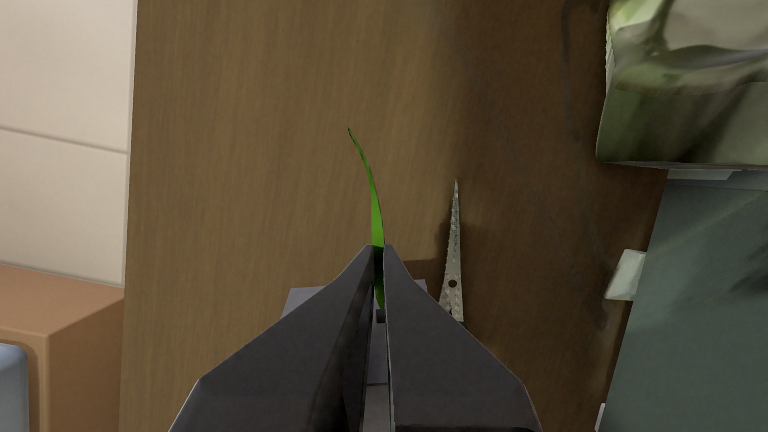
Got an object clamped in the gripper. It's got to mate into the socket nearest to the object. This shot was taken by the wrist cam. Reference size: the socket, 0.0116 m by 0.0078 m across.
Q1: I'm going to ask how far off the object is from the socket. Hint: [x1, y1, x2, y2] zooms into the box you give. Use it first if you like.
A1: [330, 250, 430, 350]
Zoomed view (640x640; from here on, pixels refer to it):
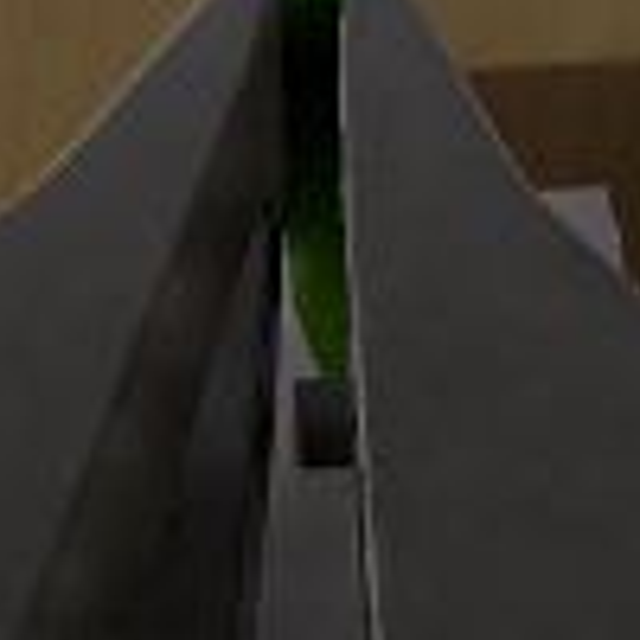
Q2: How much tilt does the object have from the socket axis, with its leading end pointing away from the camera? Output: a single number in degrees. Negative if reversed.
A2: 1
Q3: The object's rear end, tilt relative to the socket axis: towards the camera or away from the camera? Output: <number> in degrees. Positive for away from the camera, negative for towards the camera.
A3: -1
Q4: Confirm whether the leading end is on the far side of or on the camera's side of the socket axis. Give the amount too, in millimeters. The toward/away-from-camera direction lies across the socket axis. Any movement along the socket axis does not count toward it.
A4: 3 mm to the far side
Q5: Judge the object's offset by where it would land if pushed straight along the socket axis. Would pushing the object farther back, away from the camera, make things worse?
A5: Yes
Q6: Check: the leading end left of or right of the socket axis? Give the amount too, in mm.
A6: 2 mm left
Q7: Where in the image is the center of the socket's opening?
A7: (373, 419)
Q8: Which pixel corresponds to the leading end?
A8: (337, 366)
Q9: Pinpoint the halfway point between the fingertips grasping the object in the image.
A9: (316, 42)
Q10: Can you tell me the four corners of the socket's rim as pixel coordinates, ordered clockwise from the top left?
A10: (291, 379), (451, 369), (460, 460), (291, 471)
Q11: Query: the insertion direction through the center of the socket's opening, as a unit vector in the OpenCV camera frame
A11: [0.07, 0.84, 0.53]
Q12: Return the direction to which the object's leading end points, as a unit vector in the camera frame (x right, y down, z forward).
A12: [0.06, 0.84, 0.55]
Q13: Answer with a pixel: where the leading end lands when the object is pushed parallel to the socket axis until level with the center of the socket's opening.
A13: (339, 386)
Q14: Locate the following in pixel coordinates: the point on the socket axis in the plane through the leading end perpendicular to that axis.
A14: (371, 399)
